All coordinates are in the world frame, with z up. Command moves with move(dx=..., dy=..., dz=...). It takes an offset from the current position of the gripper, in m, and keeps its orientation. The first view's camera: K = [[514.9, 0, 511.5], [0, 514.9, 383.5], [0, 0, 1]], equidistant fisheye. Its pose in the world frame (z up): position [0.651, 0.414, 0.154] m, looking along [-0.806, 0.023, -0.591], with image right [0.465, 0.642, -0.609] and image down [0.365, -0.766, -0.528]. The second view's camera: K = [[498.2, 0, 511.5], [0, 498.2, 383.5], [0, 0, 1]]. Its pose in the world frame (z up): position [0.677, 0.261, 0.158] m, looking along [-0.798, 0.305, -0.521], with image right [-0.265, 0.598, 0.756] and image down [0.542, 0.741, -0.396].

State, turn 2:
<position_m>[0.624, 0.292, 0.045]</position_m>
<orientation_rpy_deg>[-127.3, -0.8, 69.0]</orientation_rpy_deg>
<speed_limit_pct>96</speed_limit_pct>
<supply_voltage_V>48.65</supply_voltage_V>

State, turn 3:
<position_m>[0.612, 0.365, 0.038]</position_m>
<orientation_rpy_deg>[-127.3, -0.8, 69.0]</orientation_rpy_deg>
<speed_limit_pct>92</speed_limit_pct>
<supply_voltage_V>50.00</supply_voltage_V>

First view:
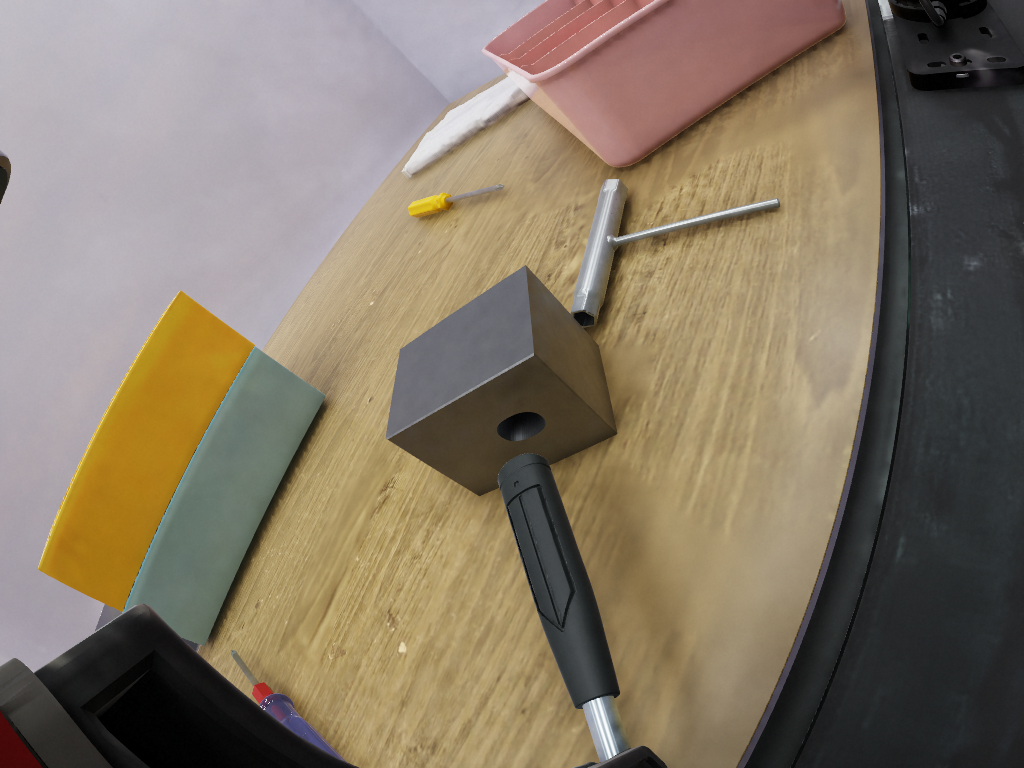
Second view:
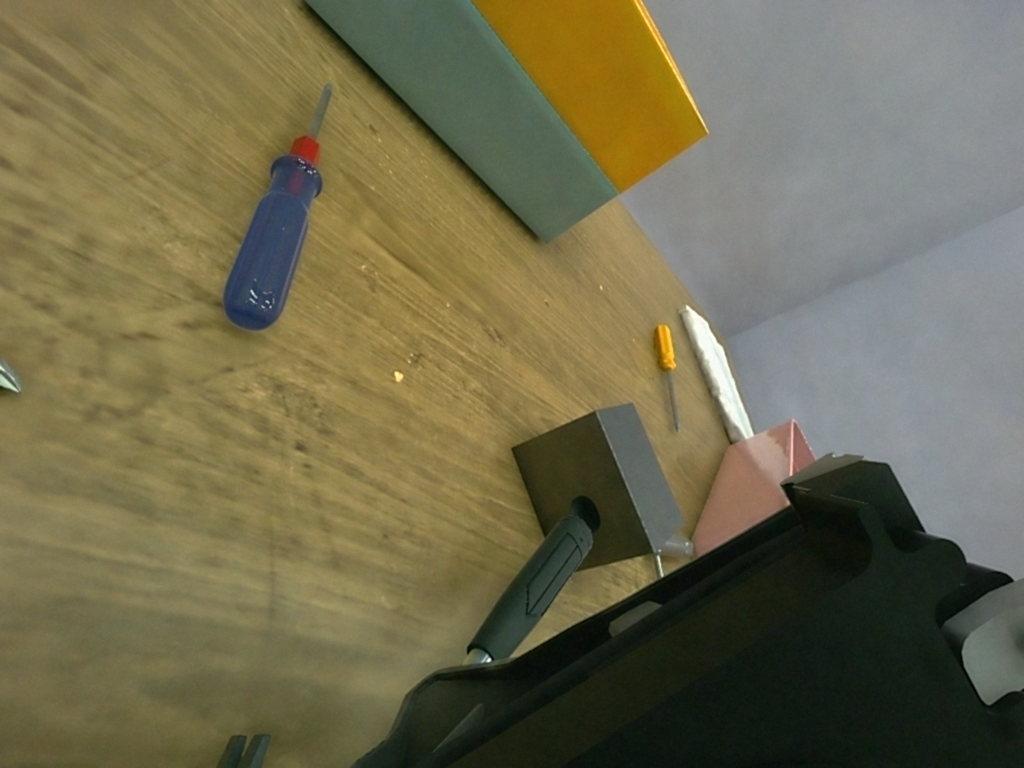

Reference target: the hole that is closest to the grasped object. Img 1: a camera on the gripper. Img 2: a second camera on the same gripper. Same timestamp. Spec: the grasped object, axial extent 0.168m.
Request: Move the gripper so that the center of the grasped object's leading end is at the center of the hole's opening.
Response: move(dx=-0.021, dy=0.010, dz=-0.006)
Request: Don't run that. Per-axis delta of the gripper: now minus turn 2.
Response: [-0.012, 0.073, -0.007]
